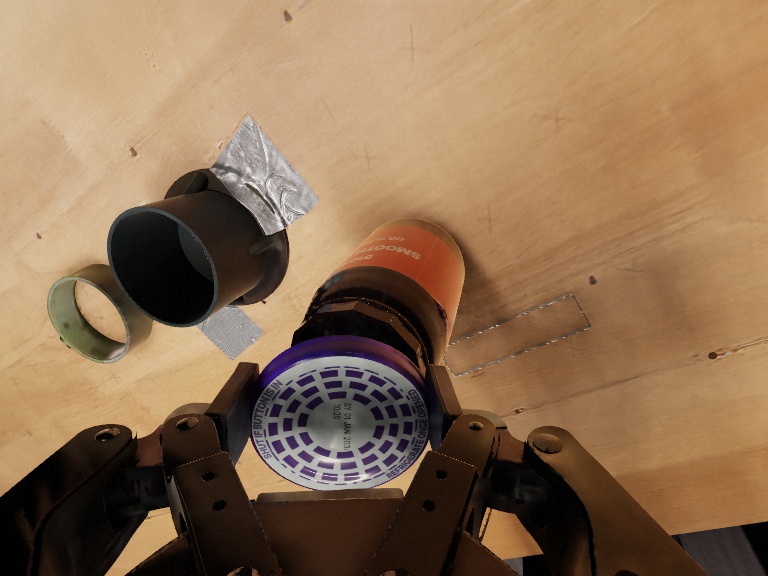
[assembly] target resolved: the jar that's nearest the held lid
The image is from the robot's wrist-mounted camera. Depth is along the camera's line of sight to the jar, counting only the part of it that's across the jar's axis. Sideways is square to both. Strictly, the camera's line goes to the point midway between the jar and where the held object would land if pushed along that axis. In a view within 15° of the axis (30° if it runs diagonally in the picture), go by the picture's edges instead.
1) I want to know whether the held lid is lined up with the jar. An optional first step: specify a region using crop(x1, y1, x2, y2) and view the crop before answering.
crop(230, 230, 520, 520)
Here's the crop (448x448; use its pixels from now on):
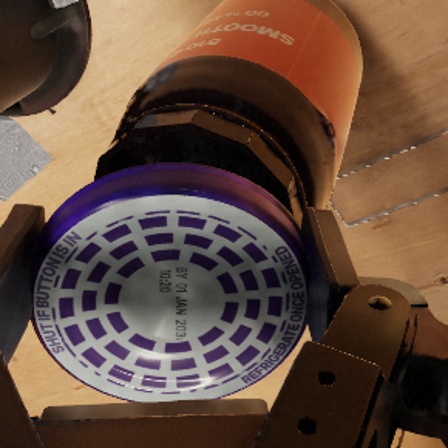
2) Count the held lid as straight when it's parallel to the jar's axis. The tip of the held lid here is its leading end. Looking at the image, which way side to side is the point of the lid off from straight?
Left
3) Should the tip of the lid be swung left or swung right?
It should be swung right.
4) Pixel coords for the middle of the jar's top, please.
[190, 220]
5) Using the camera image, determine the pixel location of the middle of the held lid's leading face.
[173, 279]
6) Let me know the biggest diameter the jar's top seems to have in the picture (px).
218 px
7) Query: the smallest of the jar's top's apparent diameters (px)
171 px
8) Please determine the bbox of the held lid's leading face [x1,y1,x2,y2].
[31, 161, 311, 379]
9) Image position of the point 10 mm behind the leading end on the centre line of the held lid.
[171, 309]
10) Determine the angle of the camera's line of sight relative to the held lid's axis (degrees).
41°
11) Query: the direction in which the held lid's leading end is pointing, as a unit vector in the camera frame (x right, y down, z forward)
[-0.06, -0.43, 0.90]
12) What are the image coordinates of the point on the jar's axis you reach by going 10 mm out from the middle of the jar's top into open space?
[178, 242]
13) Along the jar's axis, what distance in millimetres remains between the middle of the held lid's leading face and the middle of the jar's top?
23.9 mm
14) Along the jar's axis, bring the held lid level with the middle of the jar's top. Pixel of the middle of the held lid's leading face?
[202, 223]
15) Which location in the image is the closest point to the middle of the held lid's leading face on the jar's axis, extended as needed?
[159, 276]
